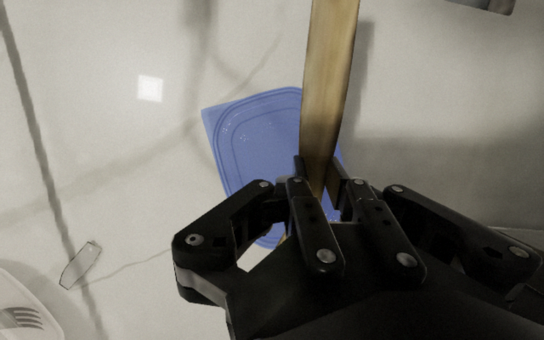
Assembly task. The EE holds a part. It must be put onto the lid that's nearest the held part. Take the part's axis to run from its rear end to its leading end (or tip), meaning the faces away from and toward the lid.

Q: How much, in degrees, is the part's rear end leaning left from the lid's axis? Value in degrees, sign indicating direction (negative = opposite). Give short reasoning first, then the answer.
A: Leading end at [314, 185]
10 mm back along its center line: [316, 192]
If it were straight, that would be at [318, 189]
The difference has a component of 1.4 px left
At about 1.39 px/mm, that's 1.4 / 1.39 = 1.0 mm
Its rear end leans asin(1.0 / 10) = 6° that way, so its leading end points right
Answer: 6

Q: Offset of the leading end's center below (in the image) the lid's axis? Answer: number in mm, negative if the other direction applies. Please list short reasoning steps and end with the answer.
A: Leading end at [314, 185], lid at [283, 173]
Gap along the axis ≈ 62.5 mm
Pushed straight on, it lands at [298, 168]
Its miss has a component of 4.8 px up in the image
Scale that way ≈ 0.98 px/mm
Offset = 4.8 / 0.98 = 4.9 mm
Answer: -4.9

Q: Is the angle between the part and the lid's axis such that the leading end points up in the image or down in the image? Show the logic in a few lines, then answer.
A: Leading end at [314, 185]
10 mm back along its center line: [316, 192]
If it were straight, that would be at [318, 189]
The difference has a component of 3.1 px down in the image
At about 1.36 px/mm, that's 3.1 / 1.36 = 2.3 mm
Its rear end leans asin(2.3 / 10) = 13° that way, so its leading end points up in the image
Answer: Up

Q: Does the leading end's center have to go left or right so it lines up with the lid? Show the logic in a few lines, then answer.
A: Leading end at [314, 185], lid at [283, 173]
Gap along the axis ≈ 62.5 mm
Pushed straight on, it lands at [298, 168]
Its miss has a component of 14.9 px right
Scale that way ≈ 0.99 px/mm
Offset = 14.9 / 0.99 = 15.1 mm
Answer: Left
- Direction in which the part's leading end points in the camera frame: [0.02, -0.43, 0.90]
